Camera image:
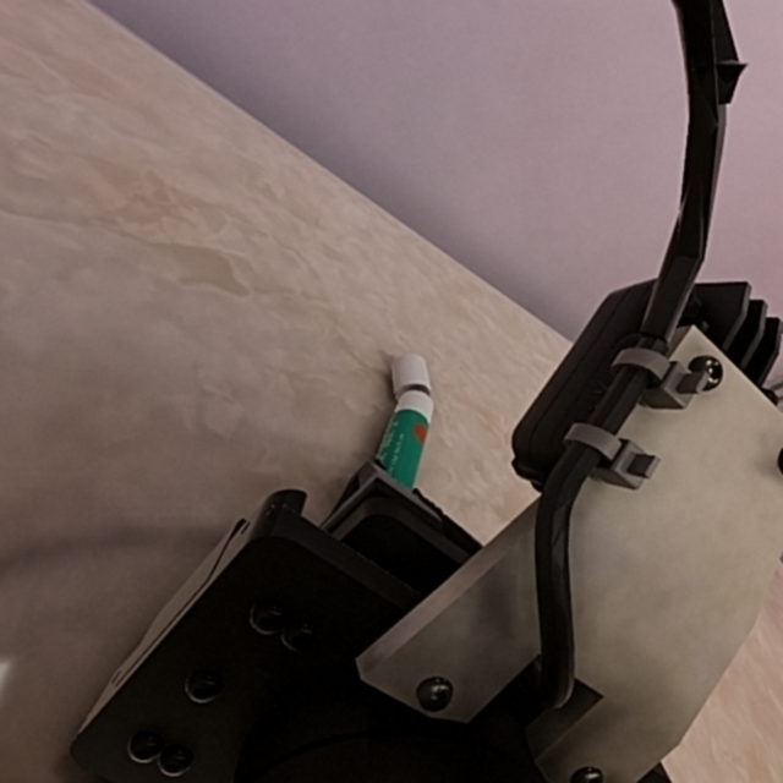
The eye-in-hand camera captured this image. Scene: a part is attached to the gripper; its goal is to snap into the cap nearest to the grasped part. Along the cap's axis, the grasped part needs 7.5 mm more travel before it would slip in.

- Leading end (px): [416, 404]
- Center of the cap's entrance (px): [412, 395]
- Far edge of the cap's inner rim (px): [414, 405]
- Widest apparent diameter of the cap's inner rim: 34 px
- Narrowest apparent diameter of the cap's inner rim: 21 px
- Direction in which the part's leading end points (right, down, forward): [0.24, -0.59, 0.77]
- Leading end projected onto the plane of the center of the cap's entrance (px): [414, 393]
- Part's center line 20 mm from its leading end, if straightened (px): [421, 436]
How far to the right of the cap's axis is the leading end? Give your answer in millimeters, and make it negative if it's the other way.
1.1
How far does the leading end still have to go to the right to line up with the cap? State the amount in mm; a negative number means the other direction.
-1.1
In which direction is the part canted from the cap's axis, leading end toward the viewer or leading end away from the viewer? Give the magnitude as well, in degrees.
16° away
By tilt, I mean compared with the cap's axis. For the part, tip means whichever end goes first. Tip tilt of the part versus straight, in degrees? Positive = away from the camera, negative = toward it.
+16°
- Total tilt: 23°
